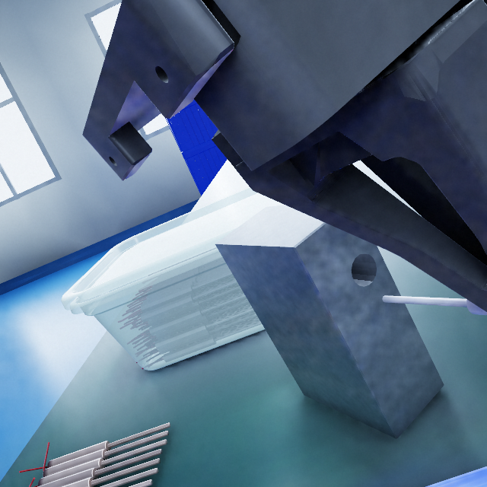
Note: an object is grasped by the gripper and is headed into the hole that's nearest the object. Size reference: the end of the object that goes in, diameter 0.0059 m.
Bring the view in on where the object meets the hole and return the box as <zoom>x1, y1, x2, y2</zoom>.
<zoom>330, 240, 460, 370</zoom>
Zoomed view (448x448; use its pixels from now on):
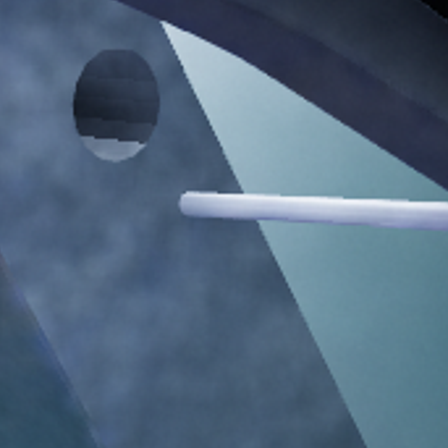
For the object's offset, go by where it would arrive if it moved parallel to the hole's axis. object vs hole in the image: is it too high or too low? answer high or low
low
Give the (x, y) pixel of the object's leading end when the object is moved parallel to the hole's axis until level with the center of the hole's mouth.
x=125, y=194
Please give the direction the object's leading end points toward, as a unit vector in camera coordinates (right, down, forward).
[-0.43, 0.06, 0.90]
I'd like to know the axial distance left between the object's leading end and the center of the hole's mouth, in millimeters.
9
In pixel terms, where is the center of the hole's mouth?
x=117, y=104
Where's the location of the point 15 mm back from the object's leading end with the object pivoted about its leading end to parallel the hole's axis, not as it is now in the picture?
x=304, y=222
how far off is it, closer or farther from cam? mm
farther, 3 mm
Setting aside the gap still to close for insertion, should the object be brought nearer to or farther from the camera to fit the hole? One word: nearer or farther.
nearer
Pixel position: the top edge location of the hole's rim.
x=123, y=46
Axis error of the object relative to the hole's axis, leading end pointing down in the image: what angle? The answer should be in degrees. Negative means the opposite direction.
+4
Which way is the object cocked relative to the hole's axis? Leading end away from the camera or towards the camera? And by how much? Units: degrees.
4° away
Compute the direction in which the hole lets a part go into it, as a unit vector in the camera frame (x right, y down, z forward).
[-0.48, -0.02, 0.88]
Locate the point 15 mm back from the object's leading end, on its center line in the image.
x=297, y=210
